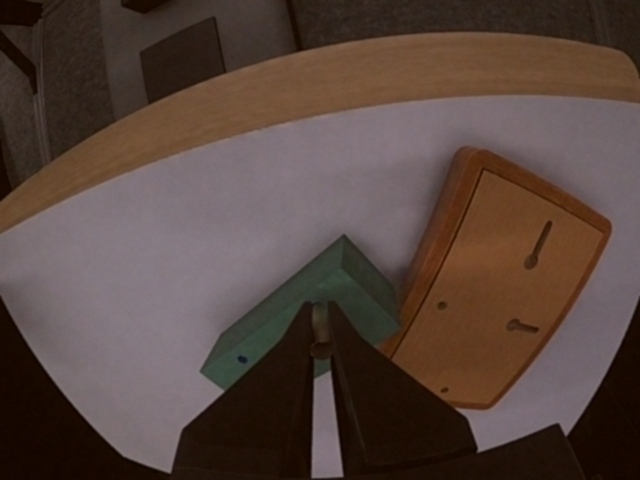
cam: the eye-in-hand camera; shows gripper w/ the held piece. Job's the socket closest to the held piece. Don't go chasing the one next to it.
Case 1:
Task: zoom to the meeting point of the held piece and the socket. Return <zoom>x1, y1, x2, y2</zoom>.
<zoom>250, 270, 350, 370</zoom>
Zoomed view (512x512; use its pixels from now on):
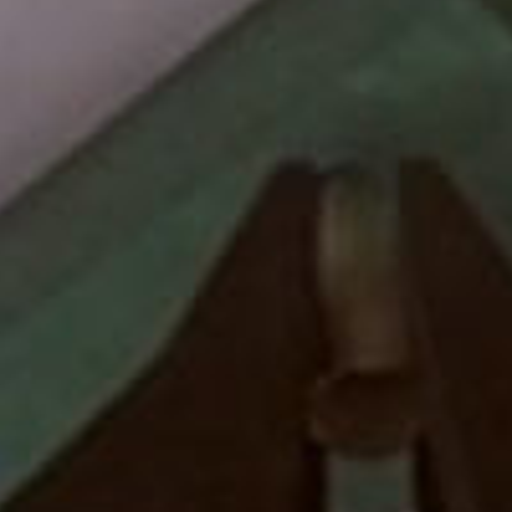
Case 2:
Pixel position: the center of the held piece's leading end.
[352, 193]
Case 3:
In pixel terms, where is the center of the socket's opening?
[347, 197]
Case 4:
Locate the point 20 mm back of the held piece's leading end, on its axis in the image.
[358, 284]
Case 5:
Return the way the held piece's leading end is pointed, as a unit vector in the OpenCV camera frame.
[-0.03, -0.13, 0.99]
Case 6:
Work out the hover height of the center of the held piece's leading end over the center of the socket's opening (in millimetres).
1.7
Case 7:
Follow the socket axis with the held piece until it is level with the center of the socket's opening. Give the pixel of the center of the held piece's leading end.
[354, 182]
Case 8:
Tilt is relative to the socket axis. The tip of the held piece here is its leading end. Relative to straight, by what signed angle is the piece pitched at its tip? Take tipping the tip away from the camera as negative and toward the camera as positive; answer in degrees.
-16°
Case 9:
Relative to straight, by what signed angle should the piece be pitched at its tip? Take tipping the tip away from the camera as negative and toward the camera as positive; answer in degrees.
+16°
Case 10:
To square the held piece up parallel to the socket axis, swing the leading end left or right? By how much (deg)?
5° right
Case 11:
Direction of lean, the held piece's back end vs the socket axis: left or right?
Right
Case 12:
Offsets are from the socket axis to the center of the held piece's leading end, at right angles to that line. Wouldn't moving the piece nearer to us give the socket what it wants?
No
